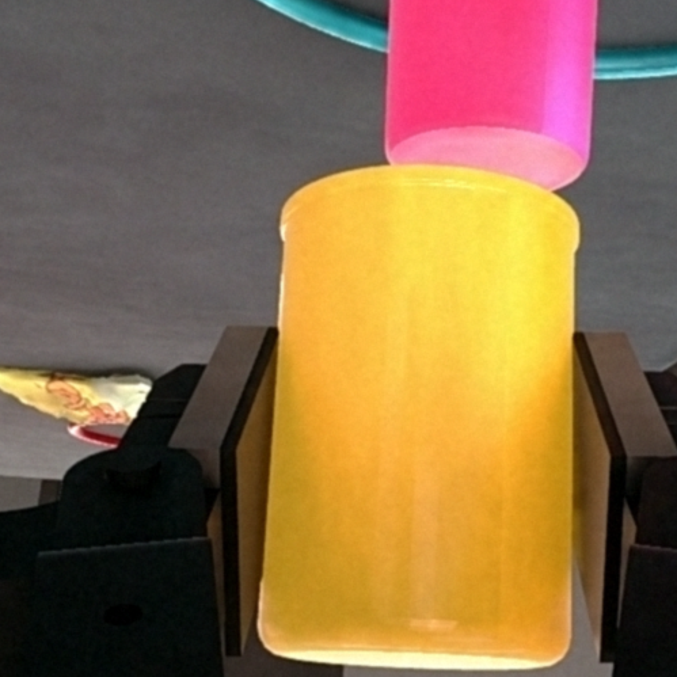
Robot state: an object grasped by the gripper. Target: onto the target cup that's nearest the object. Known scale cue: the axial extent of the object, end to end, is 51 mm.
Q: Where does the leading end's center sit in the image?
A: (430, 225)
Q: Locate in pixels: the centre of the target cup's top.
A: (486, 169)
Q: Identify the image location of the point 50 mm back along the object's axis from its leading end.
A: (413, 646)
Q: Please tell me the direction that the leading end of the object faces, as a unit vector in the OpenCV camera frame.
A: [0.04, -0.92, 0.40]
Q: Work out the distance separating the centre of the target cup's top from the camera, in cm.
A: 17.6 cm
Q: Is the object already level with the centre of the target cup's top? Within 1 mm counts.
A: No
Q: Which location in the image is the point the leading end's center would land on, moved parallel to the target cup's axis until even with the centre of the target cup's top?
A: (435, 129)
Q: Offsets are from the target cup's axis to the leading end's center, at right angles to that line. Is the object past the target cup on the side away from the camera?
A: No
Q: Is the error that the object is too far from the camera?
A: No
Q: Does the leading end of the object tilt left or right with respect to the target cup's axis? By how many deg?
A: Left, 1°
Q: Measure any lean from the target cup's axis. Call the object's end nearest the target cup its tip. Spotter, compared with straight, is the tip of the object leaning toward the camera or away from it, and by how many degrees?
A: Away from the camera, 4°
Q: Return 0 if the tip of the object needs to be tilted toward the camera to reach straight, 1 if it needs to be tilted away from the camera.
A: 0
